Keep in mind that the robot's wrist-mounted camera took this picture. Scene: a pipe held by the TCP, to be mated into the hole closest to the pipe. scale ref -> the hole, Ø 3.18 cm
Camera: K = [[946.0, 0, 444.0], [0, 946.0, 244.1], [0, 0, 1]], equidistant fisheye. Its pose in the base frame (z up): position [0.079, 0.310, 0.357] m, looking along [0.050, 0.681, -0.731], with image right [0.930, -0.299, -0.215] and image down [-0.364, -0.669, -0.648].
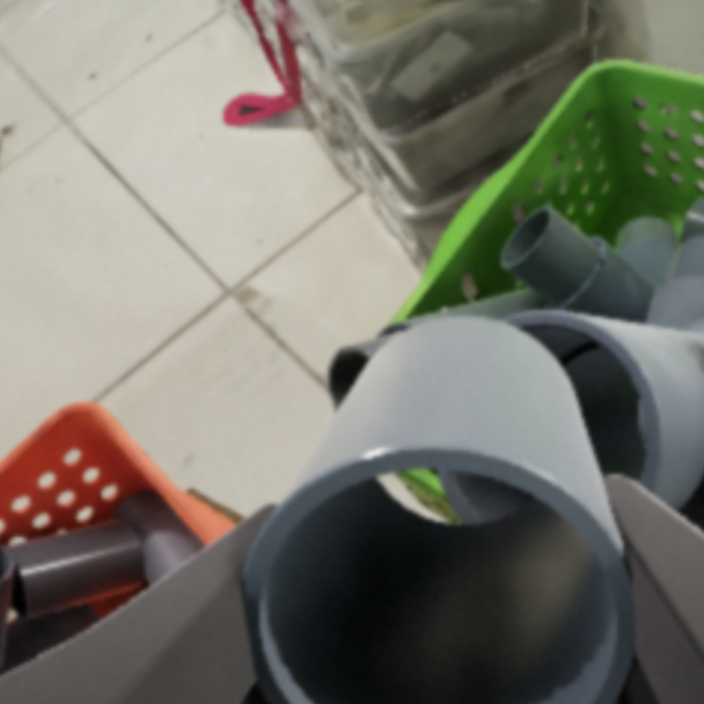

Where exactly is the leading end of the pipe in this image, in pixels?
(463, 429)

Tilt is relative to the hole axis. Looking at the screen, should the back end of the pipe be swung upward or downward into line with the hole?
upward

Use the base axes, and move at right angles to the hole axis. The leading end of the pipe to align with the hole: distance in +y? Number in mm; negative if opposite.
-3.1

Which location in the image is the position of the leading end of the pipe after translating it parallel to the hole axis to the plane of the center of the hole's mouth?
(522, 424)

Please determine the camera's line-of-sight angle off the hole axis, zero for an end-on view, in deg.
25 degrees

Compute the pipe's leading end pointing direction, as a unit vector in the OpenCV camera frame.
[0.06, -0.09, 0.99]

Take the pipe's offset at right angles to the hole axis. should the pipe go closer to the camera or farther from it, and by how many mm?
closer to the camera, 2.6 mm

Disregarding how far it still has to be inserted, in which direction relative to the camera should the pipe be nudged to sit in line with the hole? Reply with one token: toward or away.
toward

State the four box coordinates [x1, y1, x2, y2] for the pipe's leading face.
[348, 315, 580, 536]

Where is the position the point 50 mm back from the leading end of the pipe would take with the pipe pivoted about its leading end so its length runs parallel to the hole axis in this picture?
(187, 448)

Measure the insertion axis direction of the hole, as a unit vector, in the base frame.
[0.46, 0.35, -0.82]

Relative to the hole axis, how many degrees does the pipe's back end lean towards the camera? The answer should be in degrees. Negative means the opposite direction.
25

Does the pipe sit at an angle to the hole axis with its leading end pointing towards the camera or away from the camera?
Away

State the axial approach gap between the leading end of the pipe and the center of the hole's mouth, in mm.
18.1 mm

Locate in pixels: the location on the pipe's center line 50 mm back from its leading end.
(441, 599)

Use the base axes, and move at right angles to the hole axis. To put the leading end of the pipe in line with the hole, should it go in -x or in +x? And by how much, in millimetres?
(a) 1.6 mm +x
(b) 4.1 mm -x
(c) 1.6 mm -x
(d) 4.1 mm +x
a

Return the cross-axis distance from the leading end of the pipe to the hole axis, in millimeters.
3.5 mm

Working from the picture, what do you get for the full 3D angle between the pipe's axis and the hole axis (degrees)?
30 degrees
